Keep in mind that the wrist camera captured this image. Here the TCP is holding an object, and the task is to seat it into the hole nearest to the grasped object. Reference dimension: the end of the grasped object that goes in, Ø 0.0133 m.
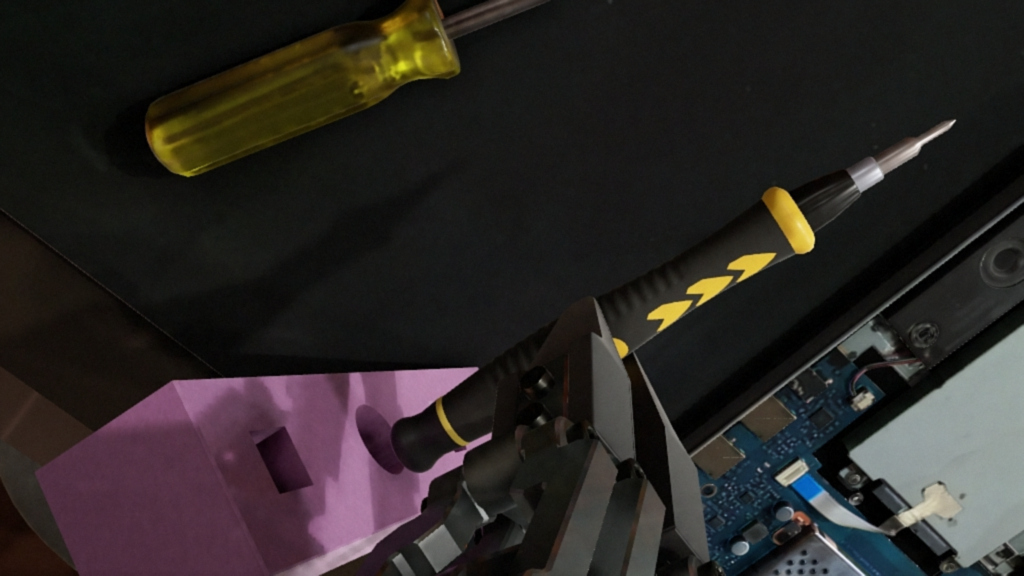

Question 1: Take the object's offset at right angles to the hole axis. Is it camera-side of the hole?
Yes.

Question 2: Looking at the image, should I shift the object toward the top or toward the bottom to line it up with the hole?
Shift it toward the top of the image.

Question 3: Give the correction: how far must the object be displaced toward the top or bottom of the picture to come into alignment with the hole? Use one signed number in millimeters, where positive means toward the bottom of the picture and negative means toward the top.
-5.0 mm
